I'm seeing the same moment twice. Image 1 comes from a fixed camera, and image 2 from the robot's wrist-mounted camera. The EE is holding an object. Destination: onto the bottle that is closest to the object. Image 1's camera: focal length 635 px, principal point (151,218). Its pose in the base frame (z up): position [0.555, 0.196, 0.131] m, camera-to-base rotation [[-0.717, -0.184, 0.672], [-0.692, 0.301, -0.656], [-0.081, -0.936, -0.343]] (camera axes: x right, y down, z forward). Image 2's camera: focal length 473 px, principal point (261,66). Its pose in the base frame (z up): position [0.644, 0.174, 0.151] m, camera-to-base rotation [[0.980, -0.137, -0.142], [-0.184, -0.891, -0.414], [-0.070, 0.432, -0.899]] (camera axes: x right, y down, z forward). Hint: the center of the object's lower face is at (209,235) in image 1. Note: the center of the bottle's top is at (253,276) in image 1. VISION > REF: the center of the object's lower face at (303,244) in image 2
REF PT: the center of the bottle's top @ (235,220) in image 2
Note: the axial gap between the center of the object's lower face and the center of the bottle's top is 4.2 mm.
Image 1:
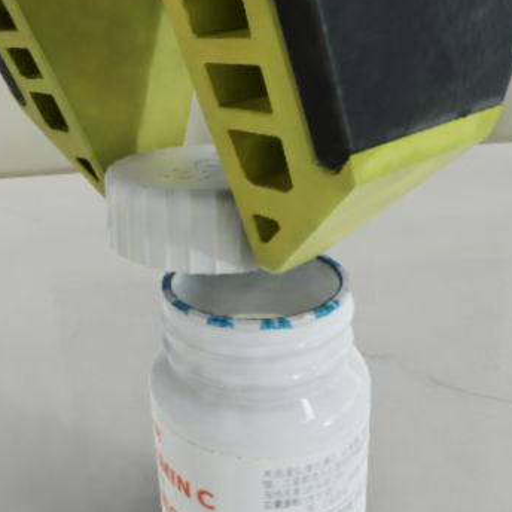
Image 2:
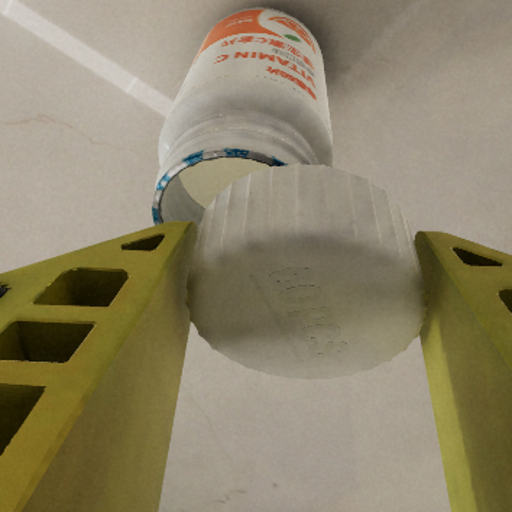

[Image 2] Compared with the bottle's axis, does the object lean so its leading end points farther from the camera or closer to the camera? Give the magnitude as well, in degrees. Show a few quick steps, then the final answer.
Leading end at (303,244)
10 mm back along its center line: (304,288)
If it were straight, that would be at (303,286)
The difference has a component of 2.2 px farther from the camera
At about 3.87 px/mm, that's 2.2 / 3.87 = 0.6 mm
Its rear end leans asin(0.6 / 10) = 3° that way, so its leading end points closer to the camera
Final answer: closer, 3 deg
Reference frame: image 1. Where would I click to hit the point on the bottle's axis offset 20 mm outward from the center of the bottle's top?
(250,176)
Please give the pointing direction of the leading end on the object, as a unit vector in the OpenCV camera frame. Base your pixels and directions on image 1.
[0.04, 0.95, 0.30]
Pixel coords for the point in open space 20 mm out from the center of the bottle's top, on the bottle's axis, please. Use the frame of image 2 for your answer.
(221,305)
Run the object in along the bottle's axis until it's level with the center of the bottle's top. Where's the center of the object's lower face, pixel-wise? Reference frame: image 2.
(302,228)
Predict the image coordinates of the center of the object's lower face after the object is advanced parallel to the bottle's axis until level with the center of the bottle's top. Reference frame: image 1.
(210,254)
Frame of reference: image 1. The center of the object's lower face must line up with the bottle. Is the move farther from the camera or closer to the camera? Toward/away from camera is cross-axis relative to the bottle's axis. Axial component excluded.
closer
